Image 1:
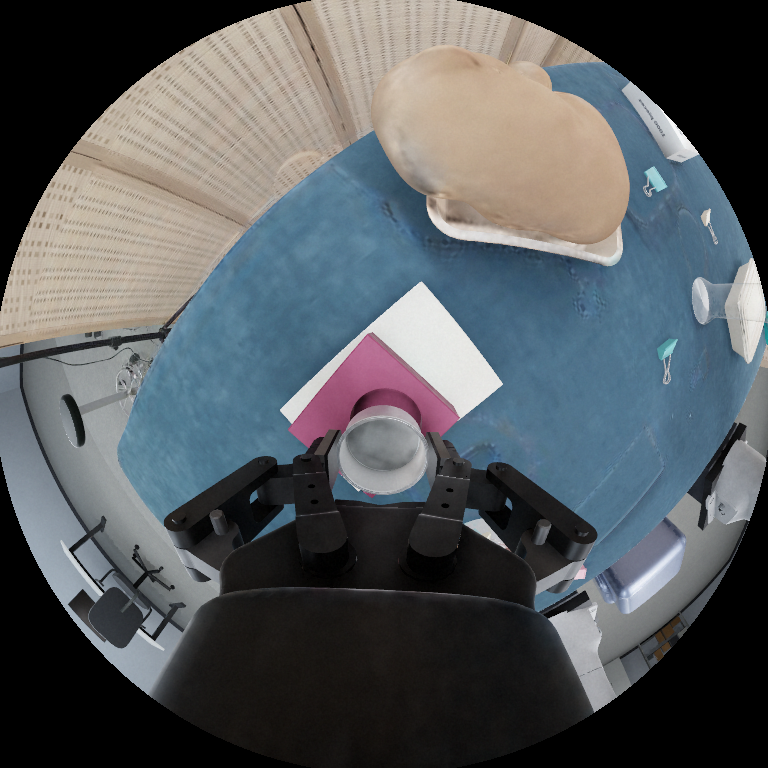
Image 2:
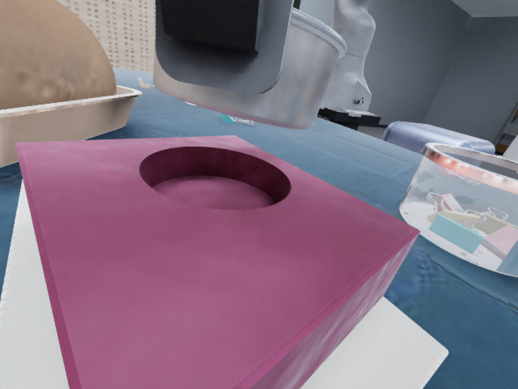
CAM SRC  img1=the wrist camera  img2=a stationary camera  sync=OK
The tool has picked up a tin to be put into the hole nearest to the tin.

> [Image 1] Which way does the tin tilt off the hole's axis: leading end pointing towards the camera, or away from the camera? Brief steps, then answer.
Leading end at (383, 440)
20 mm back along its center line: (382, 457)
If it were straight, that would be at (380, 455)
The difference has a component of 1.6 px away from the camera
At about 1.6 px/mm, that's 1.6 / 1.6 = 1.0 mm
Its back end leans asin(1.0 / 20) = 3° that way, so its leading end points towards the camera
=> Towards
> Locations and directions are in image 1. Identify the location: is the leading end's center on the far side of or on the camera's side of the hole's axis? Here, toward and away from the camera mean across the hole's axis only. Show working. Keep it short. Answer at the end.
Image 1: leading end at (383, 440), hole at (385, 423)
Image 2: leading end at (236, 107), hole at (219, 171)
Let g be the gap along the axis, d the offset away from image 1's camera, and s the offset to the right in image 1
s ≈ 0.5 mm
In image 1 it looks 10.3 mm out along the axis: 0.37 g + 0.93 d = 10.3
In image 2 it looks 19.6 mm out along the axis: 0.92 g - 0.14 d + 0.36 s = 19.6
Solving: g = 21.5 mm, d = 2.5 mm
=> Far side
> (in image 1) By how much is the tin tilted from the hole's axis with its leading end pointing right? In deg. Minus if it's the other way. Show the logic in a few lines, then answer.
Leading end at (383, 440)
20 mm back along its center line: (382, 457)
If it were straight, that would be at (380, 455)
The difference has a component of 3.0 px right
At about 1.85 px/mm, that's 3.0 / 1.85 = 1.6 mm
Its back end leans asin(1.6 / 20) = 5° that way, so its leading end points left
=> -5
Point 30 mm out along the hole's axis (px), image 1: (381, 442)
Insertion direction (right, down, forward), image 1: [0.08, -0.22, 0.97]
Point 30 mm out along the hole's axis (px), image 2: (232, 74)
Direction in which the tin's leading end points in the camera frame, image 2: [-0.26, 0.89, 0.38]
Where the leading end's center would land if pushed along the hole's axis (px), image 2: (227, 172)
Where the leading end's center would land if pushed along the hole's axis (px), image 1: (385, 427)
